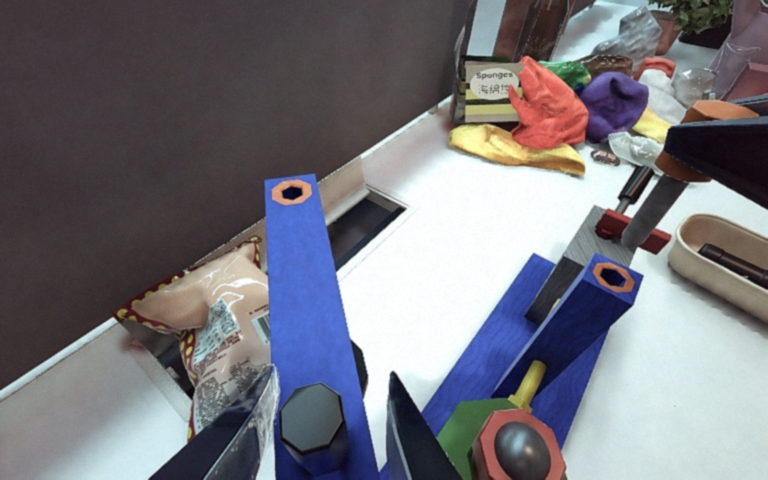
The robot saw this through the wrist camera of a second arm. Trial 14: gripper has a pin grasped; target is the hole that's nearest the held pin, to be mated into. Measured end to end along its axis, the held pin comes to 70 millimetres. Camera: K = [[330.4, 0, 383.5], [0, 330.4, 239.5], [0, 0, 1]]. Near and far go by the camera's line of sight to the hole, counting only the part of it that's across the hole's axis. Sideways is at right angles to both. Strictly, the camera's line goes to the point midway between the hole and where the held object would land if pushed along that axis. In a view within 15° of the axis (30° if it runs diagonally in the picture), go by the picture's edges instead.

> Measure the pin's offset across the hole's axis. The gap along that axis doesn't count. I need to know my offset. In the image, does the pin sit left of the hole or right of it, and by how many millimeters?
Left of it, 4.7 mm

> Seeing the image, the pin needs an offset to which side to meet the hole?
The right

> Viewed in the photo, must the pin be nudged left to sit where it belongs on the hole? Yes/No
No

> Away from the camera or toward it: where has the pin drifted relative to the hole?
Away from it

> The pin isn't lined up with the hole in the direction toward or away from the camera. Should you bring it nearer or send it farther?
Nearer

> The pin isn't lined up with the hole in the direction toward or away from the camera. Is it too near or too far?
Too far

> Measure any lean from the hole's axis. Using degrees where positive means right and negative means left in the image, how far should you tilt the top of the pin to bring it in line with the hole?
2.9°
